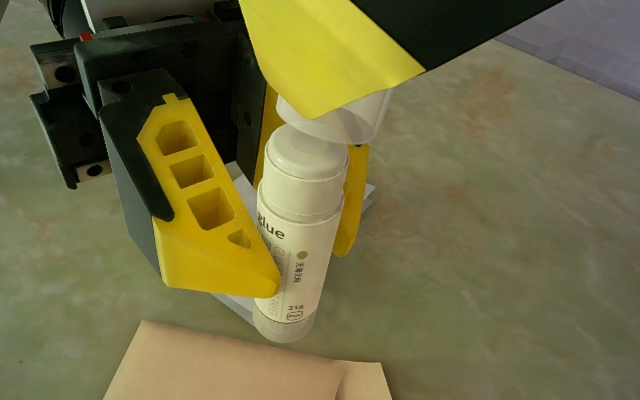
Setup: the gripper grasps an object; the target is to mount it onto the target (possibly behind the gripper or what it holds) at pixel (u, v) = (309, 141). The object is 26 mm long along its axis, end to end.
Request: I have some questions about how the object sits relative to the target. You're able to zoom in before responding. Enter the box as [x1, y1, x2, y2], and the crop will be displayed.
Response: [210, 20, 400, 210]
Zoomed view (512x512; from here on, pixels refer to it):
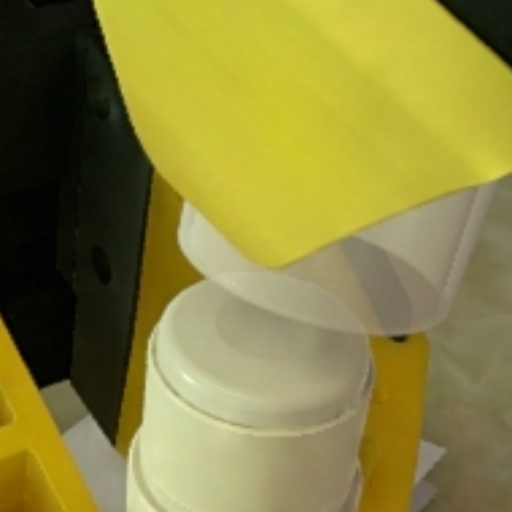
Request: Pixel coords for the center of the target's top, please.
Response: [266, 327]
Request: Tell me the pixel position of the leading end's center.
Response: [315, 269]
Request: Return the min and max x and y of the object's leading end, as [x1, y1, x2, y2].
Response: [177, 210, 449, 337]
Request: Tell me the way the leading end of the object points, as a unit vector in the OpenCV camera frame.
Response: [-0.25, 0.81, 0.52]
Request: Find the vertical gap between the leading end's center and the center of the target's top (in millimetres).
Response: 8 mm
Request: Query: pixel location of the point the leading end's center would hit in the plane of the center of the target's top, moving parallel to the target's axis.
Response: [303, 336]
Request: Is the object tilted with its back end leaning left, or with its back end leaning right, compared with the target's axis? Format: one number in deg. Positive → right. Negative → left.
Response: 6.3
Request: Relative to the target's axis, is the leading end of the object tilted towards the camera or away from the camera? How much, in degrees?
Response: Towards, 14.3°
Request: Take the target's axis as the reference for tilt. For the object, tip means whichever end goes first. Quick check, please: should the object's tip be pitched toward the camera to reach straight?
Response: No
